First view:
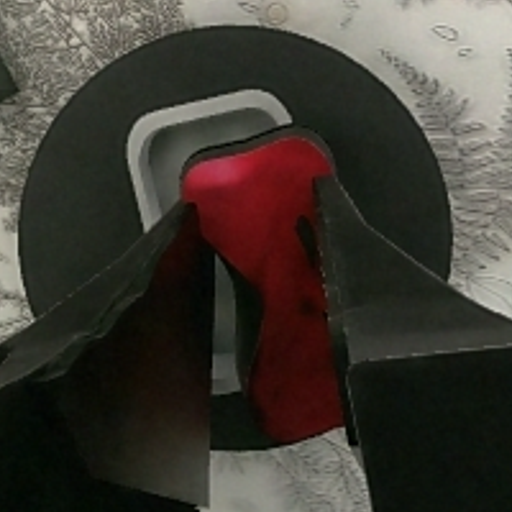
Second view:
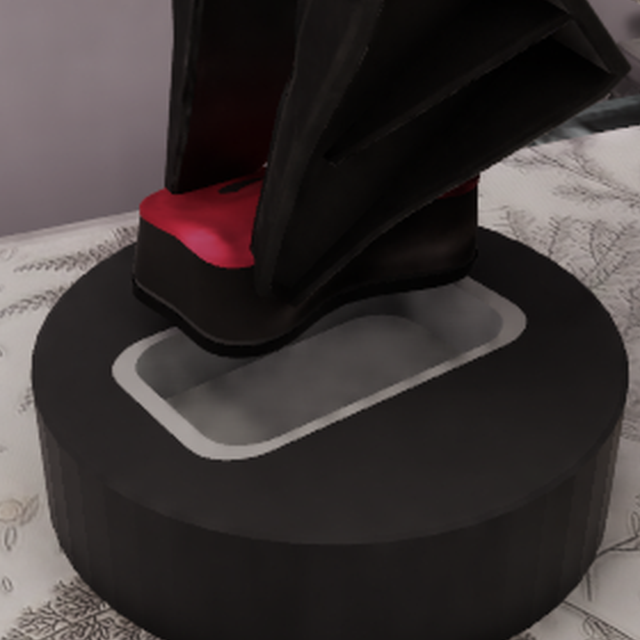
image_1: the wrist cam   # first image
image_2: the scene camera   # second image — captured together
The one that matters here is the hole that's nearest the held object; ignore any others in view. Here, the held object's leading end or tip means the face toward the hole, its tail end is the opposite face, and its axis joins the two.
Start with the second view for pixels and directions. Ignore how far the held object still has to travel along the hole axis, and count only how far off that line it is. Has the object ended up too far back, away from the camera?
Yes

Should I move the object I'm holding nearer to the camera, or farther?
I should move it nearer.

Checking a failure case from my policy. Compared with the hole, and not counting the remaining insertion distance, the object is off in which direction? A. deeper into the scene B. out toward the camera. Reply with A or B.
A

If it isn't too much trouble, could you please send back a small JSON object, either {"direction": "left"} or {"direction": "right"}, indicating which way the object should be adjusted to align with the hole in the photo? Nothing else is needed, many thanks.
{"direction": "right"}

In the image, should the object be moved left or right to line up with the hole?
Right

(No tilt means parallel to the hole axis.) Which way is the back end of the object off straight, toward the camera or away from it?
Away from the camera, by 2°.

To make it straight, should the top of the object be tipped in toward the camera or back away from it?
It should be tipped 2 degrees in toward the camera.

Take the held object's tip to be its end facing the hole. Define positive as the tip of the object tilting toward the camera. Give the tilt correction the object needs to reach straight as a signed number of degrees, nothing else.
-2

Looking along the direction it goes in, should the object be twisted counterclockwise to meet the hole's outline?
No.

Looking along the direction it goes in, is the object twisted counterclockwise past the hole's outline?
Yes.

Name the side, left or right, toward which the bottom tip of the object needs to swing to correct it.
right

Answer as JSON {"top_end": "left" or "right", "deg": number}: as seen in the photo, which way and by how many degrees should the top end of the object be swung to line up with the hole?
{"top_end": "left", "deg": 5}

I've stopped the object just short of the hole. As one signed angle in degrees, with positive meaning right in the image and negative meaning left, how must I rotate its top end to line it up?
-5°
